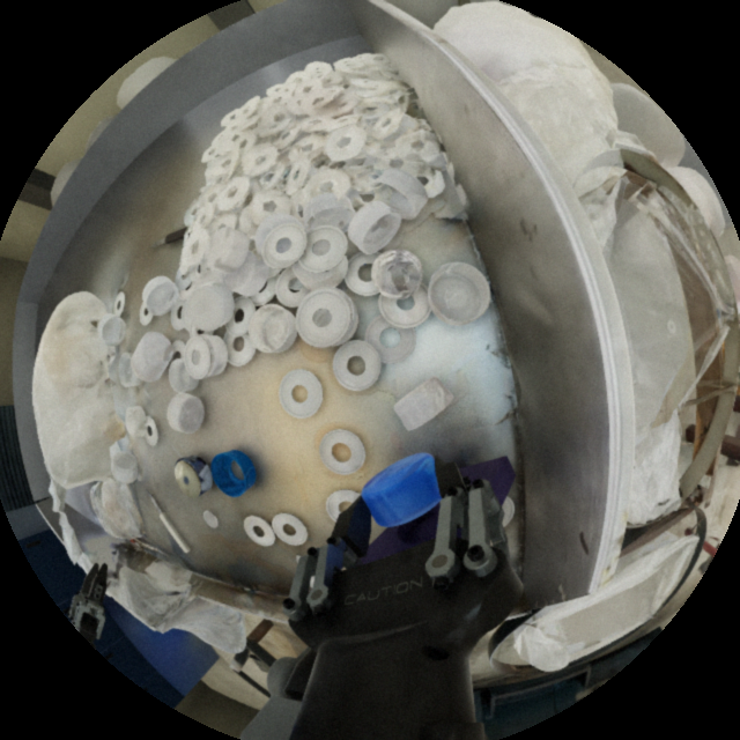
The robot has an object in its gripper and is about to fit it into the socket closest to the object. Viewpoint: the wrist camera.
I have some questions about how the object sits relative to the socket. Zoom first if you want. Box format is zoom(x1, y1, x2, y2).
zoom(350, 420, 530, 600)
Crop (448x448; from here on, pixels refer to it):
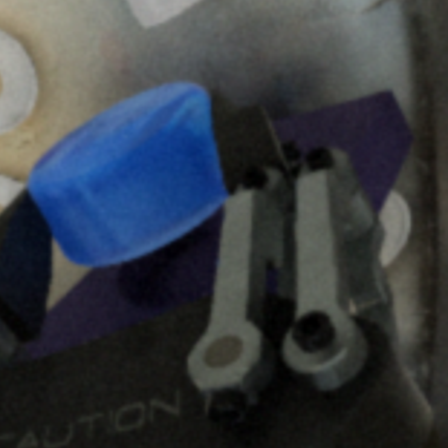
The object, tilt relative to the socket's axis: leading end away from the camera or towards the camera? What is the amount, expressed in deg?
0 degrees
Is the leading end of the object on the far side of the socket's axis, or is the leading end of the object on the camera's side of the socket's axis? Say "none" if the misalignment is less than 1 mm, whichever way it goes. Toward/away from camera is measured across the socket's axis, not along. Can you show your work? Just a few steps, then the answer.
Leading end at (154, 202), socket at (199, 243)
Gap along the axis ≈ 28.4 mm
Pushed straight in, it lands at (200, 272)
Its miss has a component of 26.1 px towards the camera
Scale that way ≈ 1.5 px/mm
Offset = 26.1 / 1.5 = 17.4 mm
Answer: Camera's side
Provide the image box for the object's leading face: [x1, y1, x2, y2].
[63, 143, 248, 267]
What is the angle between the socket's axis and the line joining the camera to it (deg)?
62
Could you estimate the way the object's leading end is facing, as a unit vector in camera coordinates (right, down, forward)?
[0.50, 0.86, -0.11]
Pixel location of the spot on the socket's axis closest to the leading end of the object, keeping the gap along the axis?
(156, 176)
